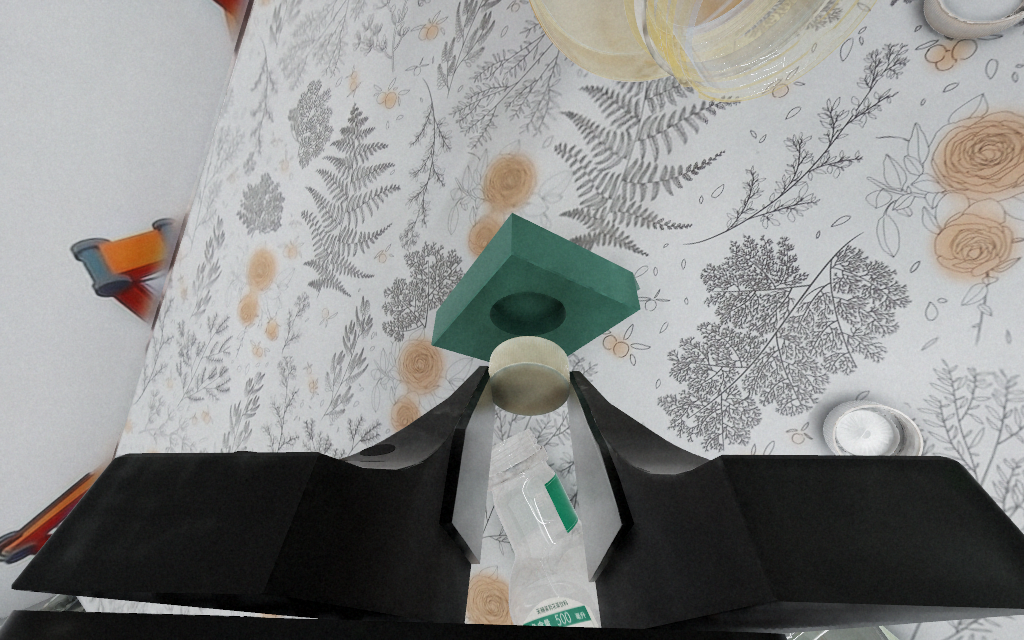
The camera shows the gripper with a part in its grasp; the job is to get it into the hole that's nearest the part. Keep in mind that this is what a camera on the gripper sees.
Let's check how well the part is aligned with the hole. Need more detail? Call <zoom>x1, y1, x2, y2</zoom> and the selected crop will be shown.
<zoom>430, 250, 620, 440</zoom>
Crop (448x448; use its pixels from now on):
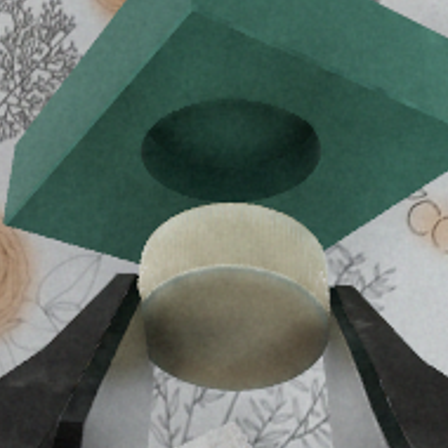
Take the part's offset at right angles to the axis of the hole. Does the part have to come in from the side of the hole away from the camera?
Yes
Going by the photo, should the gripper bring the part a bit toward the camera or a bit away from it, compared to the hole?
A bit toward the camera, 4.2 mm.
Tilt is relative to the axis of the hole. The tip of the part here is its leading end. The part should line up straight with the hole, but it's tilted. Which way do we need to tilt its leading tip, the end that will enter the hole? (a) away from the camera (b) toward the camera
b
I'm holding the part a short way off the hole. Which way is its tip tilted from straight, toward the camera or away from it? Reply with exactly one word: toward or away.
away
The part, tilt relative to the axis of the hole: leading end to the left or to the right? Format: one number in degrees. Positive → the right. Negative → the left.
1
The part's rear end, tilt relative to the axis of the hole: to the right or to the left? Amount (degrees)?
Left, 1°
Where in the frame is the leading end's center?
[233, 270]
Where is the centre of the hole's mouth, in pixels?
[230, 155]
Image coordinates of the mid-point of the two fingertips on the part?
[233, 271]
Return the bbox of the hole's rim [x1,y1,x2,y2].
[141, 99, 320, 202]
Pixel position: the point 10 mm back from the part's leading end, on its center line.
[232, 317]
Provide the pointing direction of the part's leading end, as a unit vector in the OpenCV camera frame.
[0.05, -0.65, 0.76]
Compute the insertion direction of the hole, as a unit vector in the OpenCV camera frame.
[0.02, -0.83, 0.56]
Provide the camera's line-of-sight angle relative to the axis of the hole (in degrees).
55°
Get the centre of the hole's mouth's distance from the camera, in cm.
15.3 cm
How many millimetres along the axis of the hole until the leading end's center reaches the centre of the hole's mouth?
20.1 mm
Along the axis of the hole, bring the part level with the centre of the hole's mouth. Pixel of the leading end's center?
[232, 168]
